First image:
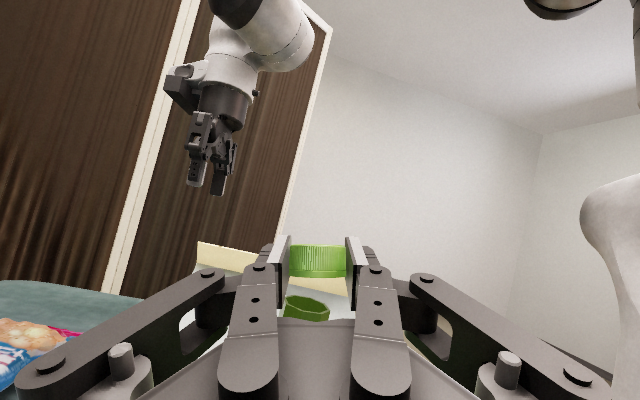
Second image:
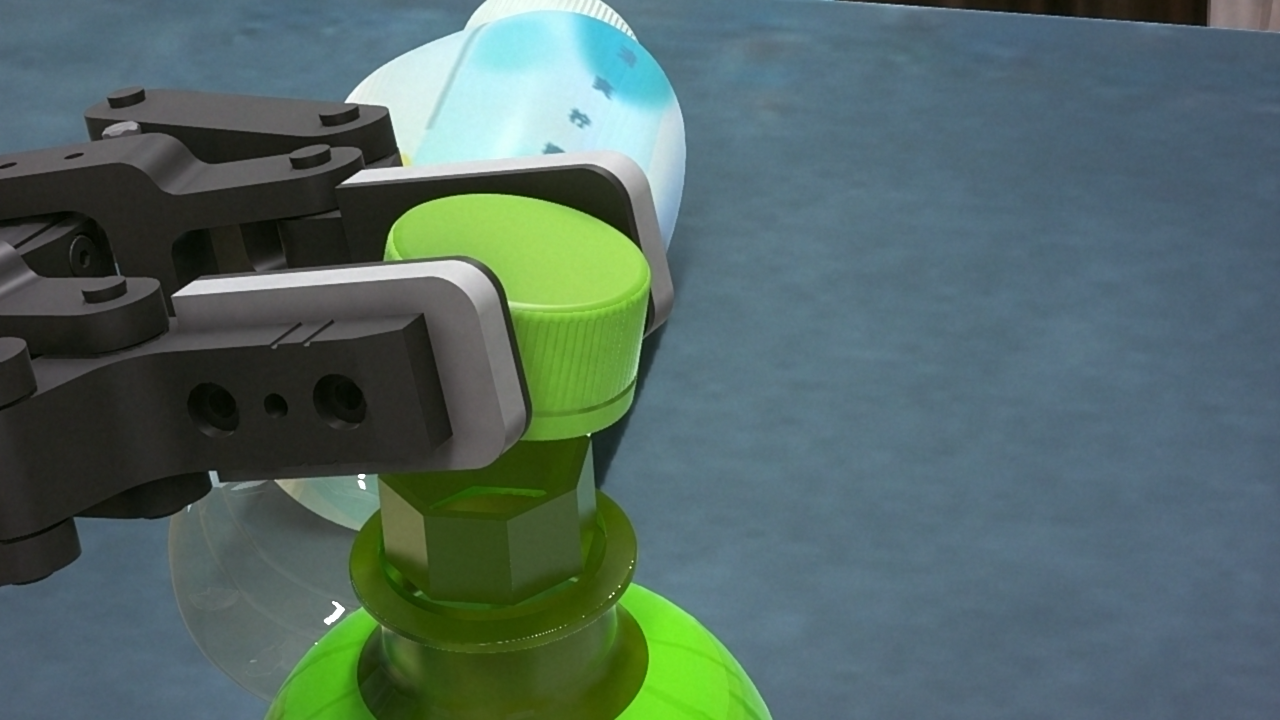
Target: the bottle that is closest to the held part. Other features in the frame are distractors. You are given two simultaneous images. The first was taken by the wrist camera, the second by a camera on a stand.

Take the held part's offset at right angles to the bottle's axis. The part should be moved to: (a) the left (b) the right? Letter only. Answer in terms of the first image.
a
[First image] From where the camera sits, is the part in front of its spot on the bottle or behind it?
behind
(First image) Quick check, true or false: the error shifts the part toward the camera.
False
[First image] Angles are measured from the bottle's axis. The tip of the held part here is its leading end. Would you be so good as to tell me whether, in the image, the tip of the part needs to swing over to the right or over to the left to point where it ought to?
It needs to swing 13° over to the left.
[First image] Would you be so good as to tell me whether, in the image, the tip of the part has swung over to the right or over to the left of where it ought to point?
It has swung 13° over to the right.
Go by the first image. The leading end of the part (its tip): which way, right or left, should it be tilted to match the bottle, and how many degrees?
Left, 13°
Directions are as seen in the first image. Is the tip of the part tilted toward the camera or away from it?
toward
